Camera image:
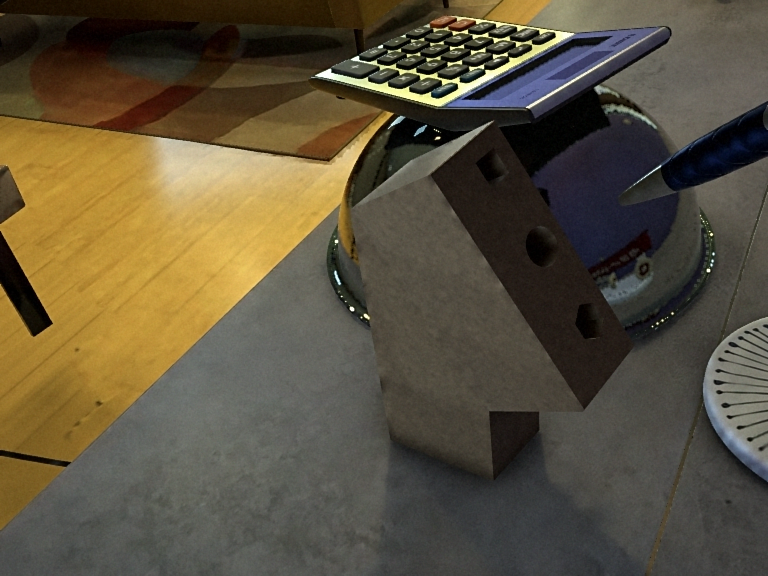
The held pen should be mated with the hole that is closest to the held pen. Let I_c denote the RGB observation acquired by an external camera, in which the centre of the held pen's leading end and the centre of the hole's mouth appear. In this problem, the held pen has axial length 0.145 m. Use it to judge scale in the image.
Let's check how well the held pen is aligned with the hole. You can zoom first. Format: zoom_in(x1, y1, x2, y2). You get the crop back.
zoom_in(440, 60, 740, 360)
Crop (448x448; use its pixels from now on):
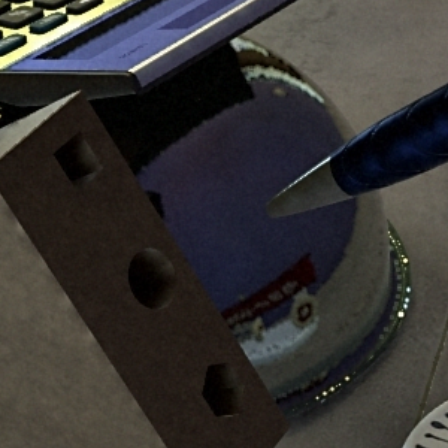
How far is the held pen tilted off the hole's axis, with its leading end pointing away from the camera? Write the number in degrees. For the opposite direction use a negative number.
-5
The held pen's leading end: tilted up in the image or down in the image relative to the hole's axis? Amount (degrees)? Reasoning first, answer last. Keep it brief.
Leading end at (270, 210)
30 mm back along its center line: (426, 133)
If it were straight, that would be at (427, 165)
The difference has a component of 30.8 px up in the image
At about 6.69 px/mm, that's 30.8 / 6.69 = 4.6 mm
Its tail end leans asin(4.6 / 30) = 9° that way, so its leading end points down in the image
Answer: down, 9°
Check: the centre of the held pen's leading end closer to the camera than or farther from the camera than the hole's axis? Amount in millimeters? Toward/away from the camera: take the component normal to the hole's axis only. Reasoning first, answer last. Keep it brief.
Leading end at (270, 210), hole at (152, 278)
Gap along the axis ≈ 33.1 mm
Pushed straight in, it lands at (138, 248)
Its miss has a component of 6.6 px closer to the camera
Scale that way ≈ 3.75 px/mm
Offset = 6.6 / 3.75 = 1.8 mm
Answer: closer, 1.8 mm
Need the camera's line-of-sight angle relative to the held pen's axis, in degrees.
56°
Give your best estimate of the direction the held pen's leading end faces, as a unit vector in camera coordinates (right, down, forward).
[-0.54, 0.30, 0.79]
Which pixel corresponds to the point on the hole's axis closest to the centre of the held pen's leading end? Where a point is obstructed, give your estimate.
(286, 245)
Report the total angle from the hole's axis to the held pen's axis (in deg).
10°
